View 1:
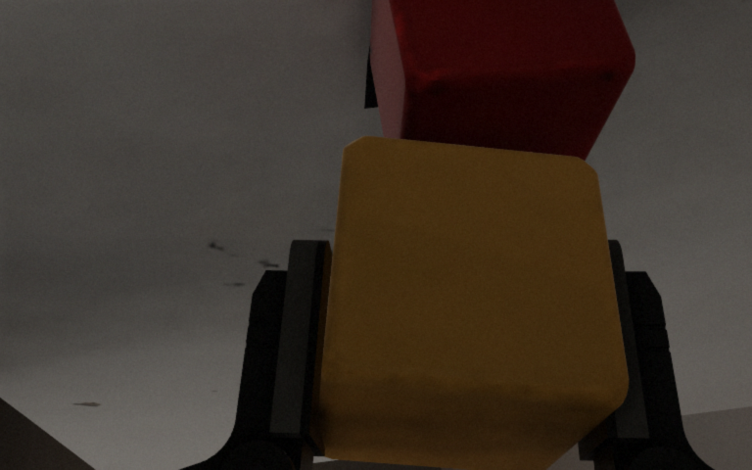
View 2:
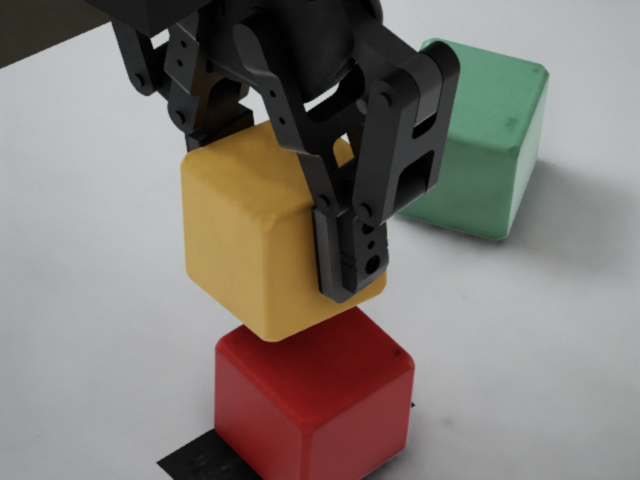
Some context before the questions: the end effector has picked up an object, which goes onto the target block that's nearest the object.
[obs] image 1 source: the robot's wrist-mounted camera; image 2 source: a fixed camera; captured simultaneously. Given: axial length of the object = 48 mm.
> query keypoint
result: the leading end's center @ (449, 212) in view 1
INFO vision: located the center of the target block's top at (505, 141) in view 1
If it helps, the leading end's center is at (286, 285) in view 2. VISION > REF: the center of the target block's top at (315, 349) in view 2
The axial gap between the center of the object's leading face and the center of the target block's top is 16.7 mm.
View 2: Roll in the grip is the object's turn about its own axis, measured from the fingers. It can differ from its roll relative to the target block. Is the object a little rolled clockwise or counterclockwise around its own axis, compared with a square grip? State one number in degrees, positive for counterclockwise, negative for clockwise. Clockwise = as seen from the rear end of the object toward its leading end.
-8
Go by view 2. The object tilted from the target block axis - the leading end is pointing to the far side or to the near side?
near side
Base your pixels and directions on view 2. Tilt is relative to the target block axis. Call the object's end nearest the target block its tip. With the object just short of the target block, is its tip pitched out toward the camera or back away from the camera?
Out toward the camera
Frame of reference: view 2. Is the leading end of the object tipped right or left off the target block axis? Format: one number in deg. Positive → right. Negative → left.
3
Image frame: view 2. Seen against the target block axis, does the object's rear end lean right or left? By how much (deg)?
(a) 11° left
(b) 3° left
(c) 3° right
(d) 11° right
b
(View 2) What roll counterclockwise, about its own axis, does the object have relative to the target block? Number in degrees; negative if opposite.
-4
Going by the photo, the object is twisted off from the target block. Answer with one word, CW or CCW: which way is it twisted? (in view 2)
CW
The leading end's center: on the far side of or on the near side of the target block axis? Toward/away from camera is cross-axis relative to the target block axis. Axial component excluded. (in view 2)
far side
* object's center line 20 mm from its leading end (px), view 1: (450, 295)
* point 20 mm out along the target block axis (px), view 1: (526, 218)
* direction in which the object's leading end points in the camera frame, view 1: [0.05, -0.84, 0.54]
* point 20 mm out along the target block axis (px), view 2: (317, 308)
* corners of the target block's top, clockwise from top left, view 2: (212, 339), (323, 272), (418, 359), (306, 430)
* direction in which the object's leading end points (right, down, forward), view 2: [0.01, 0.82, 0.58]
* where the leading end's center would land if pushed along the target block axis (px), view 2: (284, 319)
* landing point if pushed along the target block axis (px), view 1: (435, 147)
